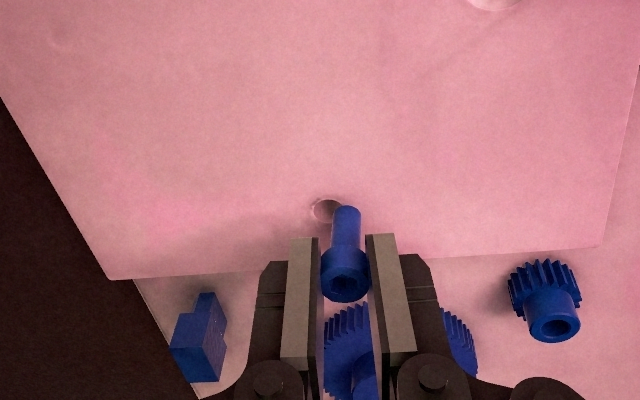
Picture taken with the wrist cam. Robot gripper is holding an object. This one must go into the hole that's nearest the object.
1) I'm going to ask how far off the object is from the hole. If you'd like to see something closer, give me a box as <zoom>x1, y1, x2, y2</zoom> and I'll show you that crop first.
<zoom>270, 190, 420, 340</zoom>
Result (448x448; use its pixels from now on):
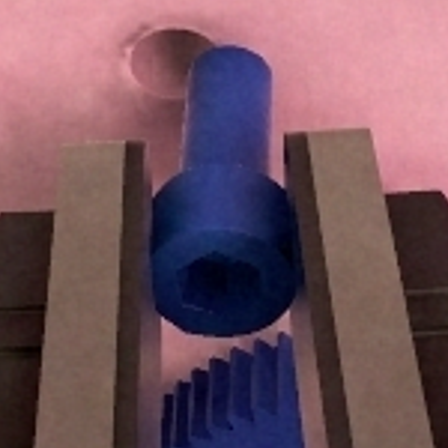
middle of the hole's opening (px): (176, 65)
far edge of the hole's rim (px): (174, 99)
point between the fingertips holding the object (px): (223, 278)
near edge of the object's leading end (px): (232, 42)
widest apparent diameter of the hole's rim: 90 px
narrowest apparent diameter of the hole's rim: 68 px
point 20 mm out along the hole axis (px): (163, 223)
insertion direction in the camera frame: [0.06, -0.64, 0.77]
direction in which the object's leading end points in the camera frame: [0.07, -0.60, 0.80]
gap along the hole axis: 1.4 mm
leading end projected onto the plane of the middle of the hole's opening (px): (230, 66)
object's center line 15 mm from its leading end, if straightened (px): (225, 193)

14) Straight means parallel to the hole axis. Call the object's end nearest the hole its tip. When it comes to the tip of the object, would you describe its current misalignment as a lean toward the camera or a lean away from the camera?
Away

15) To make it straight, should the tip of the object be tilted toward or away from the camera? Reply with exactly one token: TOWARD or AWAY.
TOWARD

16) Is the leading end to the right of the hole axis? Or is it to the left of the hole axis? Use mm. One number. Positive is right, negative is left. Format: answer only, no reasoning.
5.0
